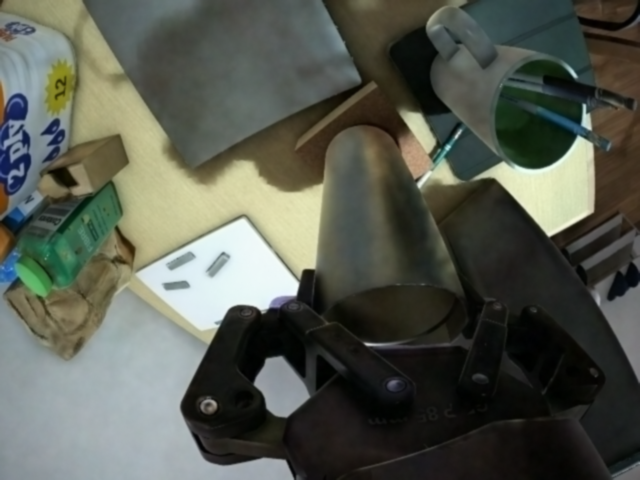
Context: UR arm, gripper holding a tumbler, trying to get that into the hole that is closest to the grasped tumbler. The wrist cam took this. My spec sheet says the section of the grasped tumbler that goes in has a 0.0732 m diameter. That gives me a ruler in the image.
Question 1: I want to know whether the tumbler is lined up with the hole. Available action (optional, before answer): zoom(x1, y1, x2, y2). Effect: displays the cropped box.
zoom(210, 40, 580, 410)
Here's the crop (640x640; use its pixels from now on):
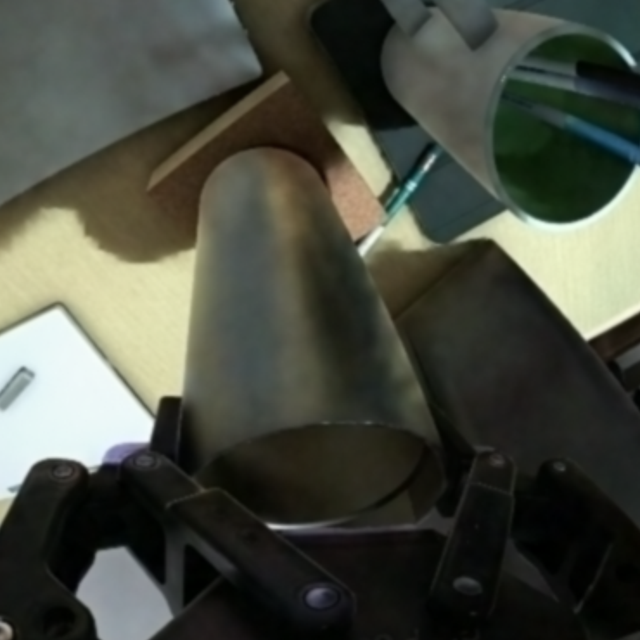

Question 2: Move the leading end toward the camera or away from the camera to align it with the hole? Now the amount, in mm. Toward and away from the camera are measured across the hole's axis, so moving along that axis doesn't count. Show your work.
Leading end at (263, 206), hole at (271, 201)
Gap along the axis ≈ 21.7 mm
Pushed straight in, it lands at (260, 191)
Its miss has a component of 11.2 px toward the camera
Scale that way ≈ 1.49 px/mm
Offset = 11.2 / 1.49 = 7.5 mm
Final answer: Away, 7.5 mm

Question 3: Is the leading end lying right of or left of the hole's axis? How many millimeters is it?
Left, 4.9 mm

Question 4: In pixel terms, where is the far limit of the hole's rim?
(281, 253)

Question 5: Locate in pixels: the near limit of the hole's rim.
(258, 143)

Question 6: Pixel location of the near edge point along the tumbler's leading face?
(250, 148)

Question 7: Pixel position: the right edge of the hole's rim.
(331, 189)

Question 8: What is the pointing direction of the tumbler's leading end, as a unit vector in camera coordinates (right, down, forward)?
[0.04, -0.66, 0.75]

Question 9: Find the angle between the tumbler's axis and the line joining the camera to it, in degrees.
26°

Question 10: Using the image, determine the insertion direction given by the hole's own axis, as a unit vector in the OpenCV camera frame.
[0.05, -0.64, 0.76]

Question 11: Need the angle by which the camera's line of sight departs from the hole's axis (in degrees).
24°

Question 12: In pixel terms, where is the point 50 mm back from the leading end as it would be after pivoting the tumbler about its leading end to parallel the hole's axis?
(271, 248)
